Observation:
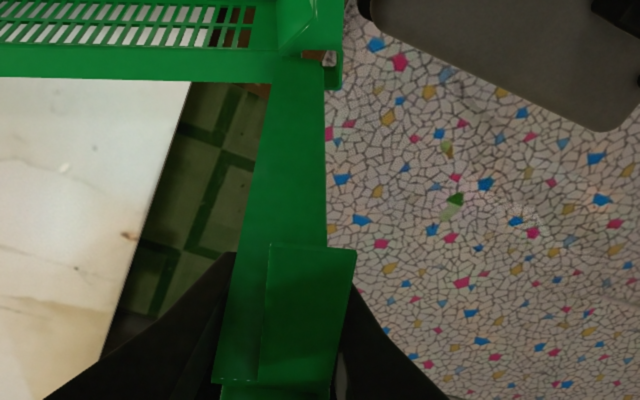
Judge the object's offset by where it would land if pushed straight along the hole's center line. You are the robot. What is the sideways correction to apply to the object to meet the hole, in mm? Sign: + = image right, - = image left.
+8.7 mm
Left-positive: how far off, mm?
8.7 mm
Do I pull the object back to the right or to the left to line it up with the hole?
right
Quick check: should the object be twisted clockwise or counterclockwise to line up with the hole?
counterclockwise
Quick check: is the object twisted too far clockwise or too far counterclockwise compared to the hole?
clockwise
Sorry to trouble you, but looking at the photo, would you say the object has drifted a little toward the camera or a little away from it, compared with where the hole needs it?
away
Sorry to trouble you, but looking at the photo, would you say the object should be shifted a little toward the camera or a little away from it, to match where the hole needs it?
toward
